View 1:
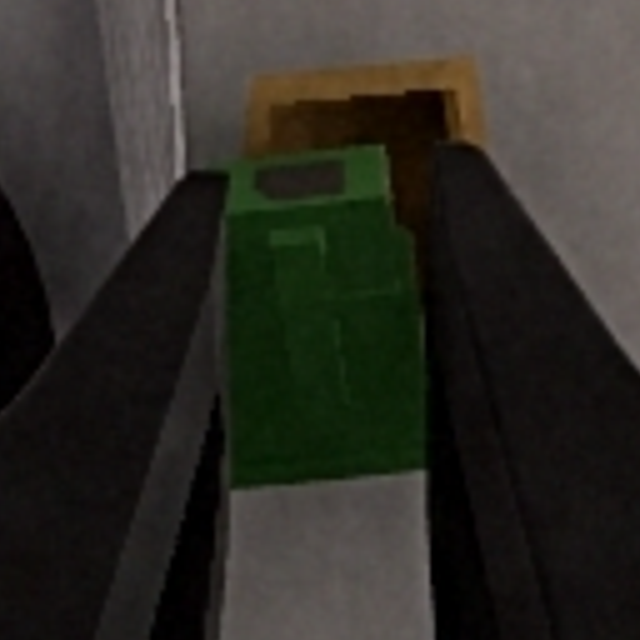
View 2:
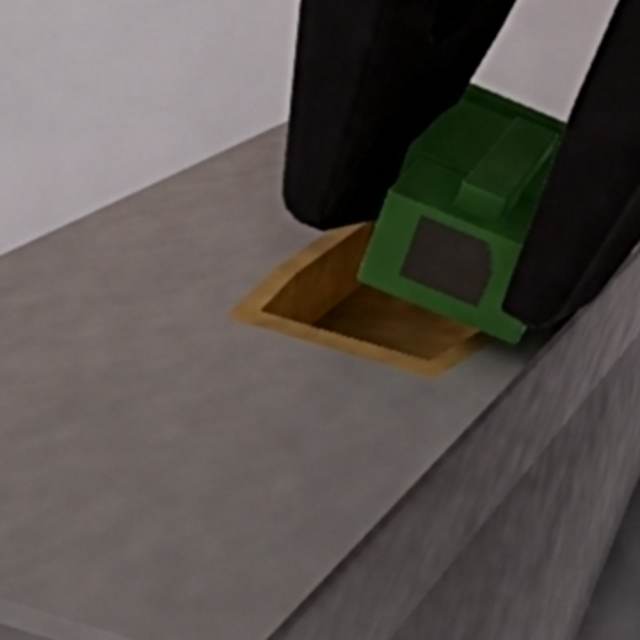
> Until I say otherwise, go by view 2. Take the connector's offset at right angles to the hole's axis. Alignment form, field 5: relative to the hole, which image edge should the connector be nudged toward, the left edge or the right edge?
Left edge
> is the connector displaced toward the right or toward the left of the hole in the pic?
toward the right
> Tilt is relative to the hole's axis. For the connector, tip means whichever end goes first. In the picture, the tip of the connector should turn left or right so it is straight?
right
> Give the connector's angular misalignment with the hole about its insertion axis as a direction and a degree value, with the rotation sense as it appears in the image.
anticlockwise 7 deg
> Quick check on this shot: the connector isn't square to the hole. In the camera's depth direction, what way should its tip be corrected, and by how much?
Toward the camera, 5°
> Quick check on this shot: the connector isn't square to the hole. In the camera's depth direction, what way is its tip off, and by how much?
Away from the camera, 5°
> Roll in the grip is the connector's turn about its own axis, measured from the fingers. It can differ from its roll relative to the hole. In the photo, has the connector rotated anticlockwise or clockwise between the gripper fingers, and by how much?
It has rotated 8° anticlockwise between the fingers.
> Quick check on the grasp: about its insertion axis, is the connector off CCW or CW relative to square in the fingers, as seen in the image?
CCW
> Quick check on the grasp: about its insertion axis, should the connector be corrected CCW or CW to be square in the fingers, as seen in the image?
CW
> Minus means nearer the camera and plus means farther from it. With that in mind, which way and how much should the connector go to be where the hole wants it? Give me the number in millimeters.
-1 mm
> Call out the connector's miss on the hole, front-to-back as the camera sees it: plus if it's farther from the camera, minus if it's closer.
+1 mm
